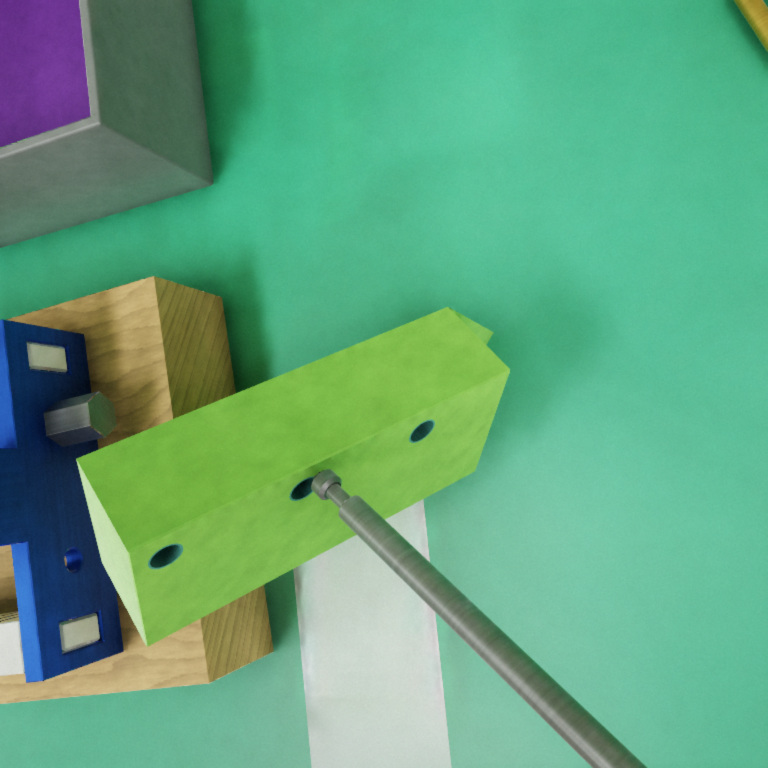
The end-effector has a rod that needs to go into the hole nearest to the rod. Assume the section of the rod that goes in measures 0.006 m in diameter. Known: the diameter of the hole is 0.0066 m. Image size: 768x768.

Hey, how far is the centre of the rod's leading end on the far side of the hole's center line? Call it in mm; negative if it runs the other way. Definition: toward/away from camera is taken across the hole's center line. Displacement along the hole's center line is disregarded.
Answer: -3.1
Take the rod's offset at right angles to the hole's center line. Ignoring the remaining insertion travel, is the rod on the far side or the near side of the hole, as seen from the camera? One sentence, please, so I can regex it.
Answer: It is on the near side.
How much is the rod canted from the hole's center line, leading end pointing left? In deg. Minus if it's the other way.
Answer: +7
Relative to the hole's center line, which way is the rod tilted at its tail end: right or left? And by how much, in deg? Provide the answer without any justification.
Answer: 7 deg right
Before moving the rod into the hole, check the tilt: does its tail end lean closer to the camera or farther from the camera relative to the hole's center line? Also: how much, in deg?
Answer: 7 deg closer
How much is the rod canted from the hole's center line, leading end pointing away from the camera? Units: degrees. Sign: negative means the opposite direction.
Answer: +7
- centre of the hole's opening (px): [304, 488]
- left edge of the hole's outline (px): [291, 498]
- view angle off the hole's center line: 63 deg
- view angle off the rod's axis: 56 deg
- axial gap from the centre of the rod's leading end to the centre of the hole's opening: 2.0 mm
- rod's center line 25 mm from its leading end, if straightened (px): [388, 569]
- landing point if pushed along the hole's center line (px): [315, 472]
